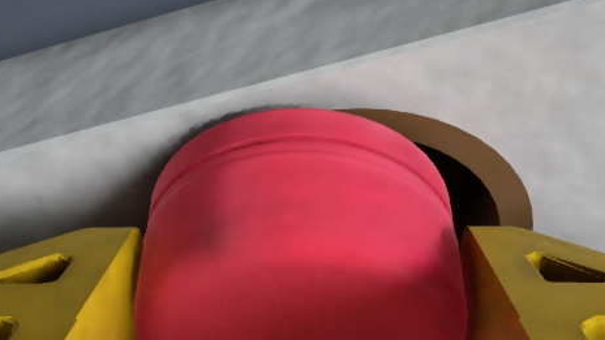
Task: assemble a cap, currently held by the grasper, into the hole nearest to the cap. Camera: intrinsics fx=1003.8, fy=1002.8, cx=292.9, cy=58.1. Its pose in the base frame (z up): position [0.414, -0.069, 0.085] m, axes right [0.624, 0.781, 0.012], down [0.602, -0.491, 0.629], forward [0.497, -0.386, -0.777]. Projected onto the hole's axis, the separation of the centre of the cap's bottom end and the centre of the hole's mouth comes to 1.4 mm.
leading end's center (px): x=300, y=216
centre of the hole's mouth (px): x=351, y=242
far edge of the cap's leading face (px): x=307, y=308
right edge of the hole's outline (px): x=500, y=235
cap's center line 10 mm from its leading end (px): x=300, y=293
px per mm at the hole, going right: 9.1
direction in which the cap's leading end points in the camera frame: [0.01, -0.63, 0.78]
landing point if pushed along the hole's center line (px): x=300, y=206

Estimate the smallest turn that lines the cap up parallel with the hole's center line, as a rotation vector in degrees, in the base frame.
[-1, 1, 0]

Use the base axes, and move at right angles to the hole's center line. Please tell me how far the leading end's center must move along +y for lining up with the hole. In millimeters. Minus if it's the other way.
+0.8

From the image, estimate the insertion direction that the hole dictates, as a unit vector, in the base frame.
[0.00, 0.00, -1.00]

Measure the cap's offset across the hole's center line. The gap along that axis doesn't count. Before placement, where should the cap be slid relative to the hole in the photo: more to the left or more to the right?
It should be slid more to the right.

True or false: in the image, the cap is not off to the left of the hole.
False

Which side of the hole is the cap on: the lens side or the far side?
the lens side

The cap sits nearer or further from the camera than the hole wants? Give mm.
Nearer, 6.1 mm.

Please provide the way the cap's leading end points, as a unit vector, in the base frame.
[0.01, 0.01, -1.00]
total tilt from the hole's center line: 1°
